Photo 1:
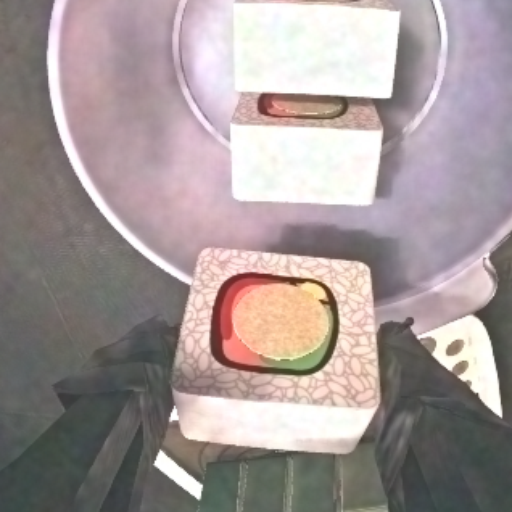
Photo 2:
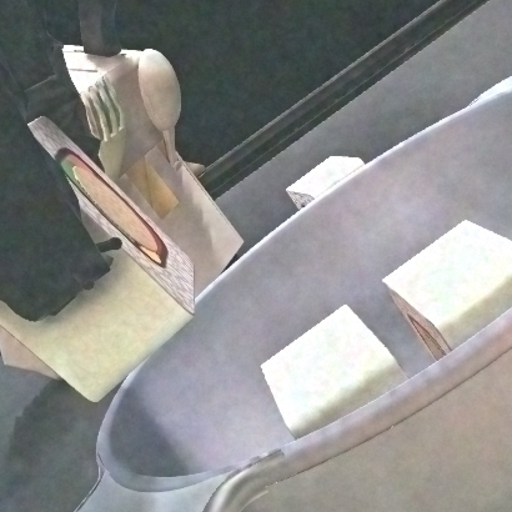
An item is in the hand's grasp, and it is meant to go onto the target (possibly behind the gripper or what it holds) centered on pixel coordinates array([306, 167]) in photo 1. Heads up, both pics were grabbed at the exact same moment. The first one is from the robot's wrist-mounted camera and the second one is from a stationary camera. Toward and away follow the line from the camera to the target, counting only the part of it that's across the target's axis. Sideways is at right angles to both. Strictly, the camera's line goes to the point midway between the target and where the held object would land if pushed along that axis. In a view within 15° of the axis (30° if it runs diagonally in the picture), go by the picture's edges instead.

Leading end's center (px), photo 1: (287, 209)
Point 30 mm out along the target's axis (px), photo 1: (306, 237)
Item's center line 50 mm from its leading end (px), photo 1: (273, 390)
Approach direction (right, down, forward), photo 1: [0.06, -0.57, 0.82]
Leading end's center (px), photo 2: (256, 353)
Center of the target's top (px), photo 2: (318, 359)
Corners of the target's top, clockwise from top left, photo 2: (257, 365), (345, 302), (392, 351), (286, 429)
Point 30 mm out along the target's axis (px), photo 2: (217, 225)
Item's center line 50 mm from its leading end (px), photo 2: (39, 140)
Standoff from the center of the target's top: 6.4 mm
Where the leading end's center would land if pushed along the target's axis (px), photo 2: (277, 379)
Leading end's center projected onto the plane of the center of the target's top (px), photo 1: (288, 196)
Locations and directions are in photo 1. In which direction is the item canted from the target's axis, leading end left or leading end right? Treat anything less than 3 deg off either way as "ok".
ok
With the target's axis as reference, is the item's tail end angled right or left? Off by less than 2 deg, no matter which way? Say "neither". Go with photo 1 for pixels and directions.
neither
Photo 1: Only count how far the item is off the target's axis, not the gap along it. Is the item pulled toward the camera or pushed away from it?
pushed
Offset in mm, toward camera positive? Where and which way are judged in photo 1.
-8.5 mm
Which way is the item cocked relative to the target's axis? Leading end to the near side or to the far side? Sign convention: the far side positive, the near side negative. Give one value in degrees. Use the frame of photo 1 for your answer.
-7
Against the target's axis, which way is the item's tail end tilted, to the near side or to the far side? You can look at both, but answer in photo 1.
Far side
